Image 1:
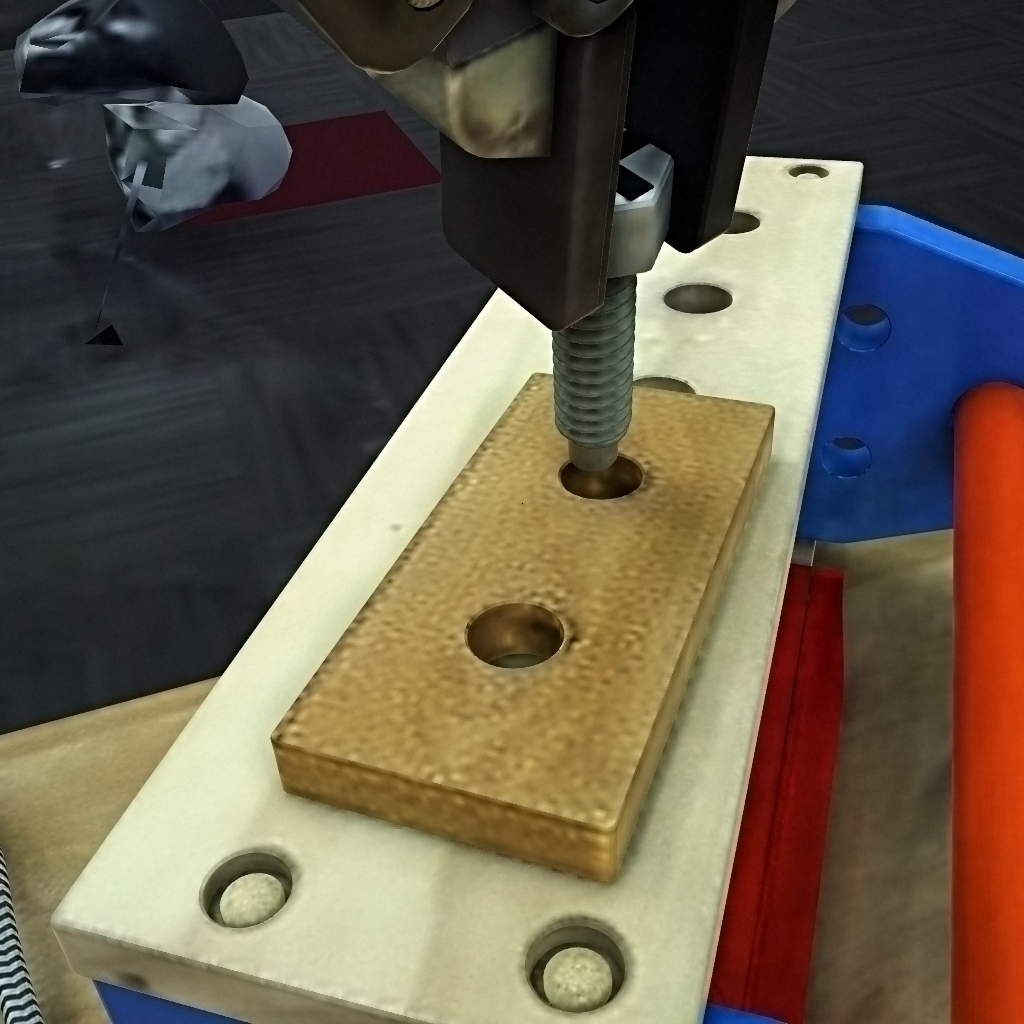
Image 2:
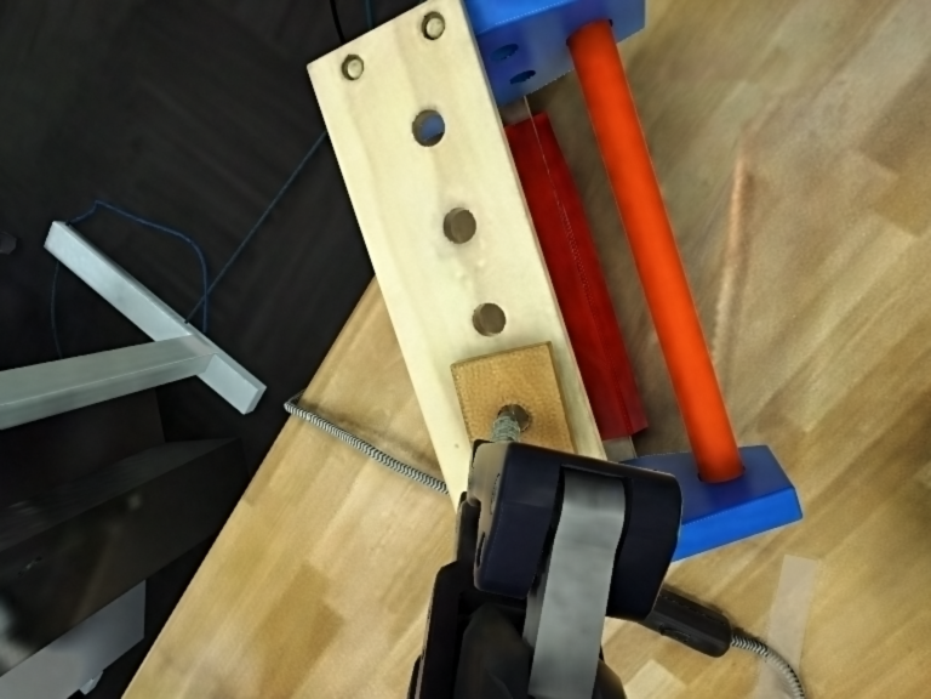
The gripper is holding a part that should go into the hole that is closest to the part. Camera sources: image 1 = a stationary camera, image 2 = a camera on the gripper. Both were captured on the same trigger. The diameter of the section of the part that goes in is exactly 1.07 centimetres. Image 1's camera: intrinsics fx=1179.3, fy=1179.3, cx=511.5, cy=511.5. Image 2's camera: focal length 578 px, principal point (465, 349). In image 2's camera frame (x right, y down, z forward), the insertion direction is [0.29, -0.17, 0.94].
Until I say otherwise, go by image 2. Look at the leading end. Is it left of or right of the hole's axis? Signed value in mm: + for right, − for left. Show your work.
Leading end at (507, 418), hole at (513, 419)
Gap along the axis ≈ 2.4 mm
Pushed straight in, it lands at (508, 417)
Its miss has a component of 4.7 px left
Scale that way ≈ 2.45 px/mm
Offset = 4.7 / 2.45 = 1.9 mm
Final answer: -1.9
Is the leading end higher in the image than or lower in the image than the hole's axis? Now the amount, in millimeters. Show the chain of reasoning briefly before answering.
Leading end at (507, 418), hole at (513, 419)
Gap along the axis ≈ 2.4 mm
Pushed straight in, it lands at (508, 417)
Its miss has a component of 1.8 px up in the image
Scale that way ≈ 2.4 px/mm
Offset = 1.8 / 2.4 = 0.8 mm
Final answer: 0.8 mm higher
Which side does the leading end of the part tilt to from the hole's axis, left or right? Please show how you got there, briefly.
Leading end at (507, 418)
10 mm back along its center line: (505, 432)
If it were straight, that would be at (501, 426)
The difference has a component of 4.2 px right
At about 2.56 px/mm, that's 4.2 / 2.56 = 1.6 mm
Its rear end leans asin(1.6 / 10) = 9° that way, so its leading end points left
Final answer: left
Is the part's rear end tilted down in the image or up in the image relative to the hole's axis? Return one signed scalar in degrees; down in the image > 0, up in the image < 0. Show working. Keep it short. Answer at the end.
Leading end at (507, 418)
10 mm back along its center line: (505, 432)
If it were straight, that would be at (501, 426)
The difference has a component of 5.7 px down in the image
At about 2.52 px/mm, that's 5.7 / 2.52 = 2.3 mm
Its rear end leans asin(2.3 / 10) = 13° that way, so its leading end points up in the image
Final answer: 13
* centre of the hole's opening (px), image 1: (601, 474)
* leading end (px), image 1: (593, 454)
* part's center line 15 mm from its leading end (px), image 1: (593, 384)
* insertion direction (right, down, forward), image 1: [0.06, 0.81, 0.59]
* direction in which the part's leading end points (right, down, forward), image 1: [0.05, 0.61, 0.79]
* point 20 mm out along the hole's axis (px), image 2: (501, 434)
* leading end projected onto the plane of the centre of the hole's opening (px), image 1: (593, 468)
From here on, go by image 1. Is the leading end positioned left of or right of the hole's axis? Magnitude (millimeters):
1.2 mm left
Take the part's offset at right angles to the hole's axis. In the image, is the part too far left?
Yes
